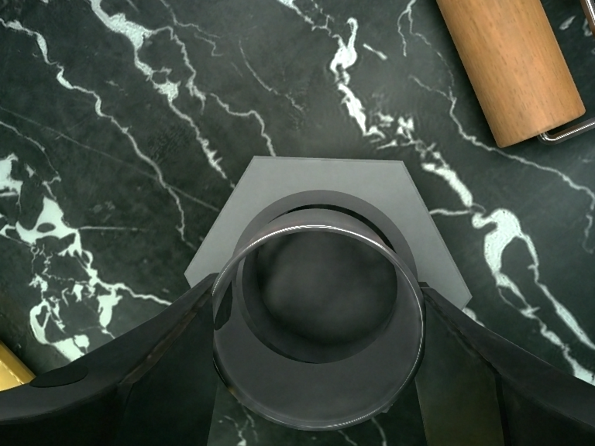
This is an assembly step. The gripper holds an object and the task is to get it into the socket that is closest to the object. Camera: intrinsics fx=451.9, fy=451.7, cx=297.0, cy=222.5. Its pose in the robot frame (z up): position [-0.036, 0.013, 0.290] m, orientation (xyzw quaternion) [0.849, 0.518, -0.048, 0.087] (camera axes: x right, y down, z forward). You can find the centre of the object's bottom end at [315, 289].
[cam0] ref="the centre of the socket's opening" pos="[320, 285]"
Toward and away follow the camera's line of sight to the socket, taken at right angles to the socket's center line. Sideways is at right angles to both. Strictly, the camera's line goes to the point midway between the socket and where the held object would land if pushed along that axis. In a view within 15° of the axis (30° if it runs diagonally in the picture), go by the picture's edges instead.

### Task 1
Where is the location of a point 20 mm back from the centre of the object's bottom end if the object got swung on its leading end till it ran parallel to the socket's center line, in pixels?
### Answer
[307, 305]
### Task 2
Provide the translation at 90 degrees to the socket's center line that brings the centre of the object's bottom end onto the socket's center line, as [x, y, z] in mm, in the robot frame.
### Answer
[0.6, 0.3, 0.0]
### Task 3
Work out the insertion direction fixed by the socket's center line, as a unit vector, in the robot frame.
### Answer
[0.00, 0.00, -1.00]
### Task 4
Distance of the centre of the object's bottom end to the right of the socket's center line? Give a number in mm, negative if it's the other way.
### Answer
-1
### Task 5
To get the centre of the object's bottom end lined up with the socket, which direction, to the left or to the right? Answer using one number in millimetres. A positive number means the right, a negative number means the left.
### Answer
1
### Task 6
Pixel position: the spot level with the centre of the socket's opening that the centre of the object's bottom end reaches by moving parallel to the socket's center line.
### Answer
[318, 284]
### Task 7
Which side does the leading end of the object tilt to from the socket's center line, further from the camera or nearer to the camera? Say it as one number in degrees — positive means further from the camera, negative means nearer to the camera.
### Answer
-2
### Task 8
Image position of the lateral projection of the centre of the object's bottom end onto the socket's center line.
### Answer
[317, 290]
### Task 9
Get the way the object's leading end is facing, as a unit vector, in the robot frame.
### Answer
[-0.14, -0.07, -0.99]
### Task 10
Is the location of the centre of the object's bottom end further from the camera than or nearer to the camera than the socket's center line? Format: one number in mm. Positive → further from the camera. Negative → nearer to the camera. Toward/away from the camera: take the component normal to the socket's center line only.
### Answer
0
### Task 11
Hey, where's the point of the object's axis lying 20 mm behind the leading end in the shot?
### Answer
[315, 311]
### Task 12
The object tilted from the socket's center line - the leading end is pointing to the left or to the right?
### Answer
Left
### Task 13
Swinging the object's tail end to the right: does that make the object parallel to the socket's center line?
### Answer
No
